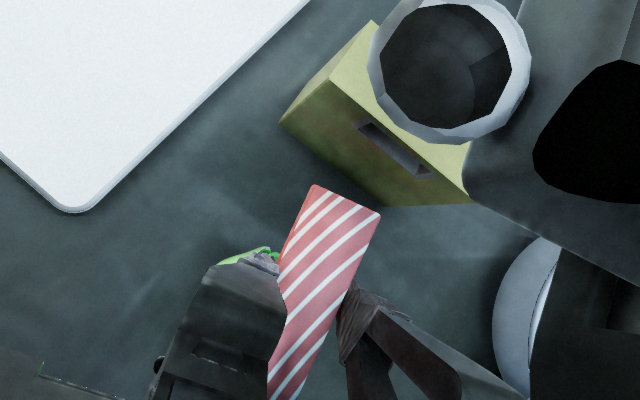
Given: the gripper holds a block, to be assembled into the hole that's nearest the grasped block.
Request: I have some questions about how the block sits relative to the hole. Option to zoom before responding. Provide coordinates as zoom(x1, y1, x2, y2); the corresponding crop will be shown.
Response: zoom(160, 40, 520, 400)
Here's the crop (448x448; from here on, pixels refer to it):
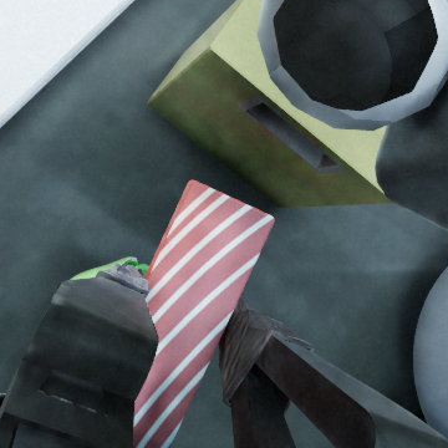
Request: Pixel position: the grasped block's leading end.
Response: (232, 197)
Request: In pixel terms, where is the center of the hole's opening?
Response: (290, 137)
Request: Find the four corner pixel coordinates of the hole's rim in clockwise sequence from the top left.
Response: (245, 110), (263, 102), (337, 164), (315, 168)
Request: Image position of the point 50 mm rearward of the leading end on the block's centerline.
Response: (160, 353)
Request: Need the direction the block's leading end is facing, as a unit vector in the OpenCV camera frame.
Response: [0.42, -0.91, -0.02]
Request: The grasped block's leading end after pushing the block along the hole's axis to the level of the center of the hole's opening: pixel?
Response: (278, 129)
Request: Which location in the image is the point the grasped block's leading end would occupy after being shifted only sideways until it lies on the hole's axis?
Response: (244, 205)
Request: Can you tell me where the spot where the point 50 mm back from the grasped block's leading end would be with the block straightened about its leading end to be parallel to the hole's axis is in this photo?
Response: (131, 344)
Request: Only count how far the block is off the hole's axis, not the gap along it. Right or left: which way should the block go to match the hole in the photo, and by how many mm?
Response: Right, 4 mm
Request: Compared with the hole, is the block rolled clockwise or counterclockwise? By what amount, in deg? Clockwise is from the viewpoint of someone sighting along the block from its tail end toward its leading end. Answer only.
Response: Counterclockwise, 7°
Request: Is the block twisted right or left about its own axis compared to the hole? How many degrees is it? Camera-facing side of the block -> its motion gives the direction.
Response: Left, 7°
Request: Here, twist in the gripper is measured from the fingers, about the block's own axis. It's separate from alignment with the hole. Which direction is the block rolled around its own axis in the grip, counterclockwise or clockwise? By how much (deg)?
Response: Counterclockwise, 6°
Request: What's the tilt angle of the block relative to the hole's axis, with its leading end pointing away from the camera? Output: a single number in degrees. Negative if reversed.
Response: -13
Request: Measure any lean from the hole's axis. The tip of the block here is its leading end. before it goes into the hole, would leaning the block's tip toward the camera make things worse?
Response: yes
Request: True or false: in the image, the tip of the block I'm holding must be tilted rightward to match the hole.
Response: True
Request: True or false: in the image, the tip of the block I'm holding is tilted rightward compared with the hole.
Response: False
